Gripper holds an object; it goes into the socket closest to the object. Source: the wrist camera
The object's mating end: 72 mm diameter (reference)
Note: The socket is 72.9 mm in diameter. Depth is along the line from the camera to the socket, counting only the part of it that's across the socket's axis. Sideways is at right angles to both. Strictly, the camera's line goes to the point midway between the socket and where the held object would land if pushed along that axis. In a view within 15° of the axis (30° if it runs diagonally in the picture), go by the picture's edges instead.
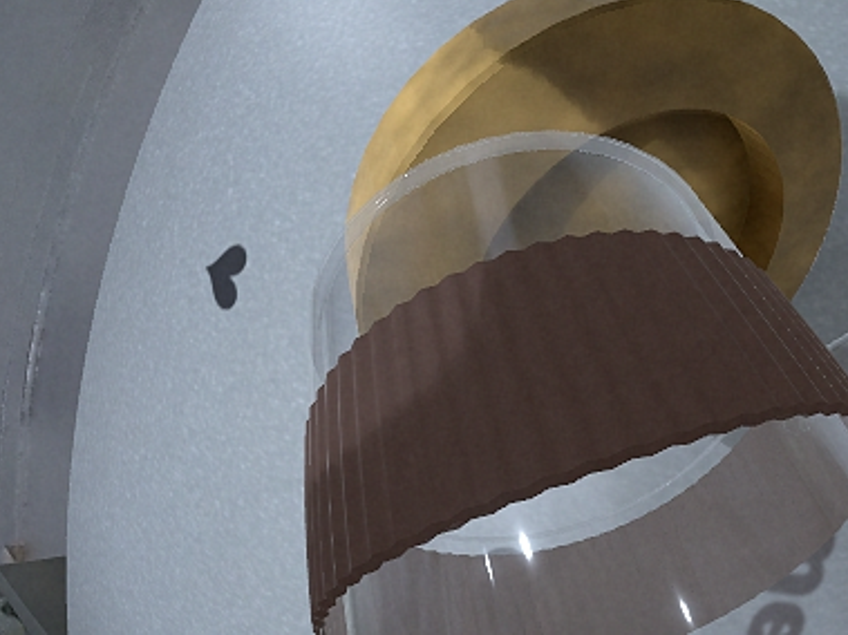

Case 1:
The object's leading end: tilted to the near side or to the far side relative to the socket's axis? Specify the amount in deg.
far side, 5 degrees
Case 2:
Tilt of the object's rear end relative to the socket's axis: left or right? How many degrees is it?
left, 5 degrees
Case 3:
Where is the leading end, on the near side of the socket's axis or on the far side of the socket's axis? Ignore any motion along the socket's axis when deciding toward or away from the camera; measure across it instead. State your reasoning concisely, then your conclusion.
Leading end at (524, 328), socket at (646, 279)
Gap along the axis ≈ 7.5 mm
Pushed straight in, it lands at (510, 300)
Its miss has a component of 60.4 px to the near side
Scale that way ≈ 3.52 px/mm
Offset = 60.4 / 3.52 = 17.2 mm
Answer: near side
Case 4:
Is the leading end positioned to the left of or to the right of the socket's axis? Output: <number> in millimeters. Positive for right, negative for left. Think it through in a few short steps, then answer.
Leading end at (524, 328), socket at (646, 279)
Gap along the axis ≈ 7.5 mm
Pushed straight in, it lands at (510, 300)
Its miss has a component of 123.8 px left
Scale that way ≈ 5.3 px/mm
Offset = 123.8 / 5.3 = 23.4 mm
Answer: -23.4
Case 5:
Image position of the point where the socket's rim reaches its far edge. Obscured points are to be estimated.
(688, 360)
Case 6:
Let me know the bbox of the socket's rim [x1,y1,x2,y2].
[470, 108, 783, 404]
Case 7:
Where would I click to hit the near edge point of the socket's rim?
(574, 149)
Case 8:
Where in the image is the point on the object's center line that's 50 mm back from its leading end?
(627, 604)
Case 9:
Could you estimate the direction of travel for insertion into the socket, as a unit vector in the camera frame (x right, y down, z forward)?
[-0.34, -0.50, 0.80]
